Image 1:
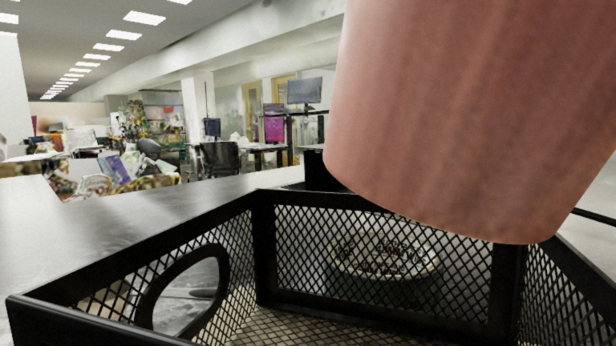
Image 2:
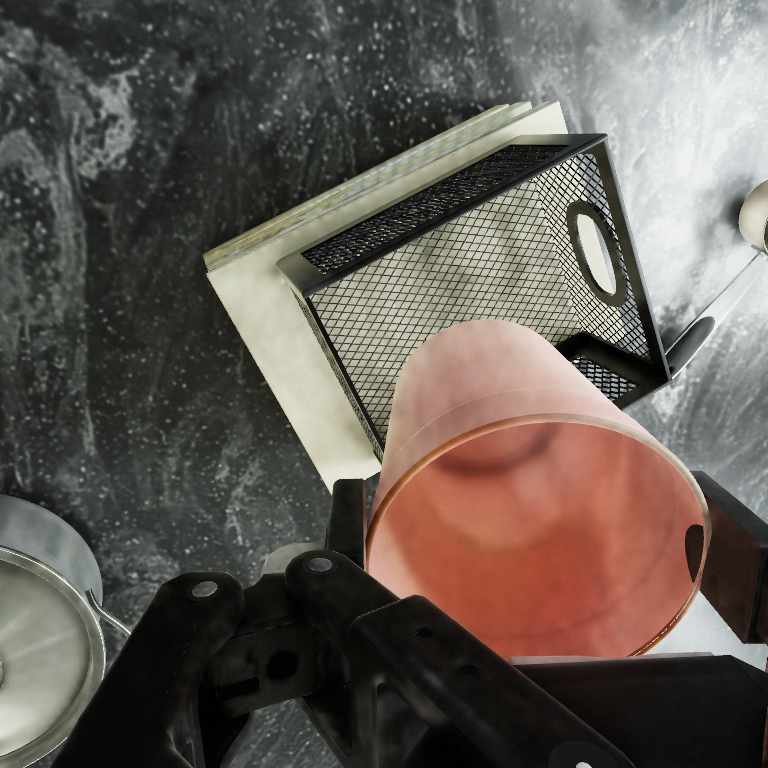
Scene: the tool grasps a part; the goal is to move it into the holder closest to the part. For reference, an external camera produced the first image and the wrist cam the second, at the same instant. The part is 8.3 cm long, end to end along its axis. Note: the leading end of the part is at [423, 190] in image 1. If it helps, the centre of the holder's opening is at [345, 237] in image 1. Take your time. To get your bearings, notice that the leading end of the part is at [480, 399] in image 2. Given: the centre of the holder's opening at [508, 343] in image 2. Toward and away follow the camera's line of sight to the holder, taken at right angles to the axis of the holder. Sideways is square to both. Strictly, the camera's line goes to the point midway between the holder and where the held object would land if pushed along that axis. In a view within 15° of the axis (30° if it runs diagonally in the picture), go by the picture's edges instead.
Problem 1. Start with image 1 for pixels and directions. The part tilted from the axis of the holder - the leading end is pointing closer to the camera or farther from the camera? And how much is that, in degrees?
Farther, 3°
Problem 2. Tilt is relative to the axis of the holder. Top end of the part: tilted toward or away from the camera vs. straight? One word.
toward
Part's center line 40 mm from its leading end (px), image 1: [482, 31]
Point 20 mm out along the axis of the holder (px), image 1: [345, 166]
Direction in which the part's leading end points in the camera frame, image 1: [-0.23, 0.93, 0.29]
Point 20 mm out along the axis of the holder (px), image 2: [536, 360]
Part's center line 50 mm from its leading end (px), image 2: [509, 485]
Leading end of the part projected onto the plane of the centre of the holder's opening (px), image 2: [465, 386]
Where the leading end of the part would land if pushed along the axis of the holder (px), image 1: [421, 236]
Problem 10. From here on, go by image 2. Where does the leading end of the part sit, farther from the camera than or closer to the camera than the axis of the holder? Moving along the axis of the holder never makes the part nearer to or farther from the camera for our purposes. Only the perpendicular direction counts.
Closer
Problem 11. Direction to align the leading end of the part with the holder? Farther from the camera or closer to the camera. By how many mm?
Farther, 4.0 mm
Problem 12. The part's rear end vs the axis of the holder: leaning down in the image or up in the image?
Down
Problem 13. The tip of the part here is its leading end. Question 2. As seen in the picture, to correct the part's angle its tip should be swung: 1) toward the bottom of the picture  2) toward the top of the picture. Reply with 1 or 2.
1
